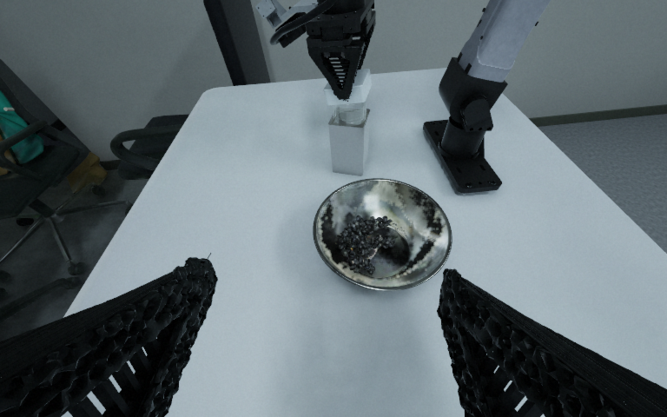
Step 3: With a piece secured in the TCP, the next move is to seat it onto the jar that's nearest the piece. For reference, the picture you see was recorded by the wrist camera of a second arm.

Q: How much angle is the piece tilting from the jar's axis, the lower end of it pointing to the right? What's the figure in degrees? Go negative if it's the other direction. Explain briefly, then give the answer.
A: Lower end at (349, 94)
10 mm back along its center line: (348, 88)
If it were straight, that would be at (349, 88)
The difference has a component of 1.0 px to the left
At about 0.66 px/mm, that's 1.0 / 0.66 = 1.5 mm
Its tail end leans asin(1.5 / 10) = 9° that way, so its lower end points to the right
So: 9
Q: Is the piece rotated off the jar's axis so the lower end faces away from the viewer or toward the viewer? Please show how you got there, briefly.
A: If it were straight, the piece would be seen about 64° from end-on
It's seen about 67° from end-on
Its tail end leans 67 - 64 = 3° away from the viewer, so its lower end points toward the viewer
So: toward
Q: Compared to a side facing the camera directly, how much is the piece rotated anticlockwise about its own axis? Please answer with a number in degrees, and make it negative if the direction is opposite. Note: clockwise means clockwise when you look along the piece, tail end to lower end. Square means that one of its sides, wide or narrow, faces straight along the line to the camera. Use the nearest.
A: -17
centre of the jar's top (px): (349, 104)
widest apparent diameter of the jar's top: 32 px
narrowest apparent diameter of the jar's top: 16 px
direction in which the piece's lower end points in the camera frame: [0.22, 0.67, 0.71]
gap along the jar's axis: 13.5 mm
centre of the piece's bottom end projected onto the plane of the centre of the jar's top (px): (349, 103)
